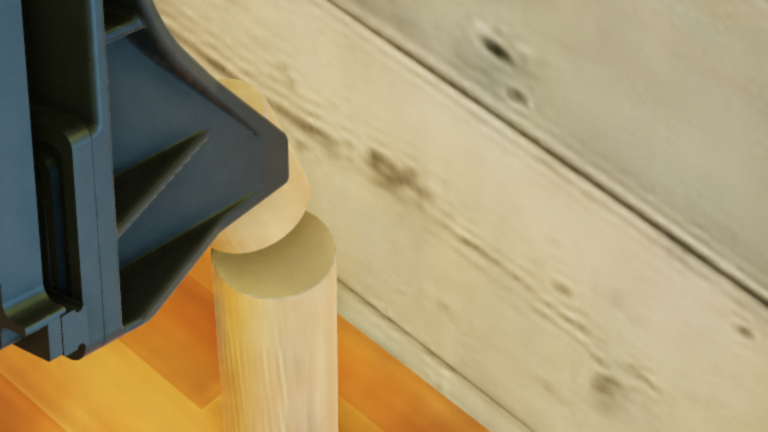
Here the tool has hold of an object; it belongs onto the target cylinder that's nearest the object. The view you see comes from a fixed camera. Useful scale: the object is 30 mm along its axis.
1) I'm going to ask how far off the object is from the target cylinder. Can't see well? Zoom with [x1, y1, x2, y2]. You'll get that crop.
[140, 100, 390, 350]
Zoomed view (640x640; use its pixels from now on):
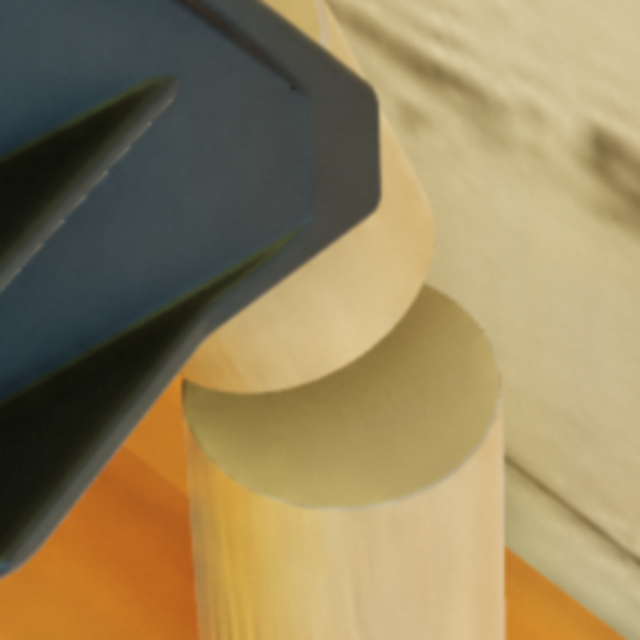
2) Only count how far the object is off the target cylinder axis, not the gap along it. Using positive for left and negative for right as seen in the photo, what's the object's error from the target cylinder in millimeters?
+4.6 mm
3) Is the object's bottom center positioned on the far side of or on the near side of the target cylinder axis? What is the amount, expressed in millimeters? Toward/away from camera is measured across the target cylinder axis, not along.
Far side, 6.7 mm
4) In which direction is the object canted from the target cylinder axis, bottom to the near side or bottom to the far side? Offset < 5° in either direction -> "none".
none
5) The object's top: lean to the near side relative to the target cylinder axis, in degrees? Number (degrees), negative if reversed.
1
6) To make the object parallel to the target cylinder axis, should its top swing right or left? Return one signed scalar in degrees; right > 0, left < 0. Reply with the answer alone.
17
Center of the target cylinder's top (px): (341, 384)
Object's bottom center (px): (285, 265)
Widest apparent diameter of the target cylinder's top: 322 px
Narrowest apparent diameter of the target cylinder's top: 245 px
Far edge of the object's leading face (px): (279, 147)
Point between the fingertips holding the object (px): (235, 88)
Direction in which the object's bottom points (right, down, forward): [0.29, 0.59, 0.75]
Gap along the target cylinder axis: 9.4 mm
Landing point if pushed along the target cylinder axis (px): (288, 332)
